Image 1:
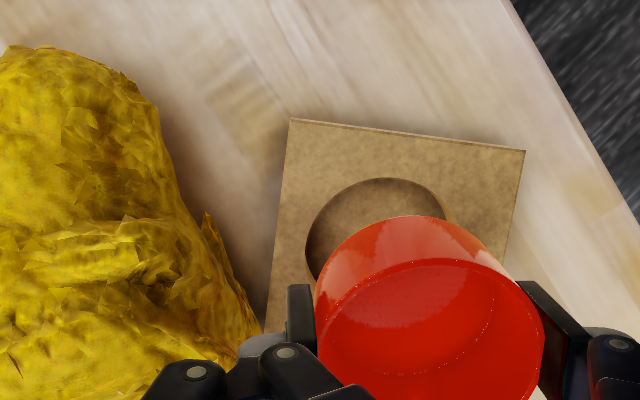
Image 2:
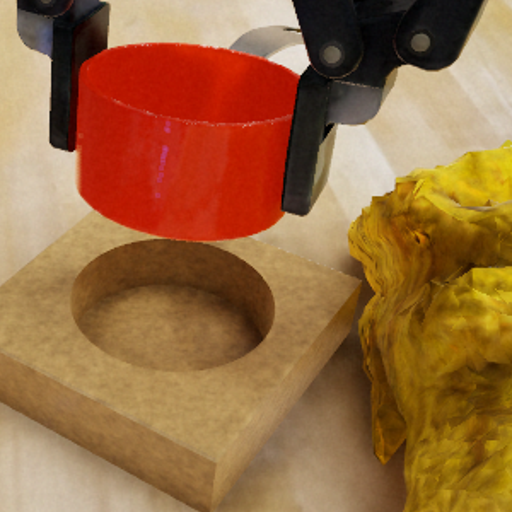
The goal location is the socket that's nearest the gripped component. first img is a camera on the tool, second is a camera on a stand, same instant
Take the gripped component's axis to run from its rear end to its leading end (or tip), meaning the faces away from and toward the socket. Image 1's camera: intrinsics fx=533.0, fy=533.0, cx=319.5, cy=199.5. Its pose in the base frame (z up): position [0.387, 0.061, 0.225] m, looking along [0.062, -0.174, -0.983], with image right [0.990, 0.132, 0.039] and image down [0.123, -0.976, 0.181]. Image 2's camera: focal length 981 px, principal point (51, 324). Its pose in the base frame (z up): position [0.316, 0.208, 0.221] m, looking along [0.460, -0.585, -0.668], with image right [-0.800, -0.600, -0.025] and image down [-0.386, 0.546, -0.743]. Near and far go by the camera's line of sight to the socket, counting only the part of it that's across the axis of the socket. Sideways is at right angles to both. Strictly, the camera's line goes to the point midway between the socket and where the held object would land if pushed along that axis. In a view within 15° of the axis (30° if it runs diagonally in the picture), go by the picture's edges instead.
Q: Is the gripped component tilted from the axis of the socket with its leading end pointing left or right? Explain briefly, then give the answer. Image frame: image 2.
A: Leading end at (179, 192)
30 mm back along its center line: (195, 90)
If it were straight, that would be at (186, 97)
The difference has a component of 8.1 px right
At about 3.81 px/mm, that's 8.1 / 3.81 = 2.1 mm
Its rear end leans asin(2.1 / 30) = 4° that way, so its leading end points left
Answer: Left
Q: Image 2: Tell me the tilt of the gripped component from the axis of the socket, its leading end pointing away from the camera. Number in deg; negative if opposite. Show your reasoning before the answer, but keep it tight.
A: Leading end at (179, 192)
30 mm back along its center line: (195, 90)
If it were straight, that would be at (186, 97)
The difference has a component of 8.7 px farther from the camera
At about 1.87 px/mm, that's 8.7 / 1.87 = 4.7 mm
Its rear end leans asin(4.7 / 30) = 9° that way, so its leading end points closer to the camera
Answer: -9
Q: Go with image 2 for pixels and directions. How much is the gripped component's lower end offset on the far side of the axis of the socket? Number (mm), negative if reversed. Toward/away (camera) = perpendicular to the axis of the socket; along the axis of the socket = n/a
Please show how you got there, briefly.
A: Image 2: leading end at (179, 192), socket at (171, 300)
Image 1: leading end at (406, 299), socket at (384, 256)
Let g be the gap along the axis, d the offset away from image 2's camera, and s the offset to the right in image 2
s ≈ 0.0 mm
In image 2 it looks 30.4 mm out along the axis: 0.76 g + 0.65 d = 30.4
In image 1 it looks 15.5 mm out along the axis: 0.32 g + 0.94 d - 0.13 s = 15.5
Solving: g = 36.5 mm, d = 4.1 mm
Answer: +4.1
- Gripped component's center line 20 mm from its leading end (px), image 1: (418, 335)
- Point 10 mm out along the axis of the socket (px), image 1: (388, 263)
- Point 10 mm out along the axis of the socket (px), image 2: (173, 274)
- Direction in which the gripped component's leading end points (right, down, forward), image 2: [-0.07, 0.83, 0.55]
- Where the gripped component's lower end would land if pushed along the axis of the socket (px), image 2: (172, 291)
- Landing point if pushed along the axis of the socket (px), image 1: (387, 265)
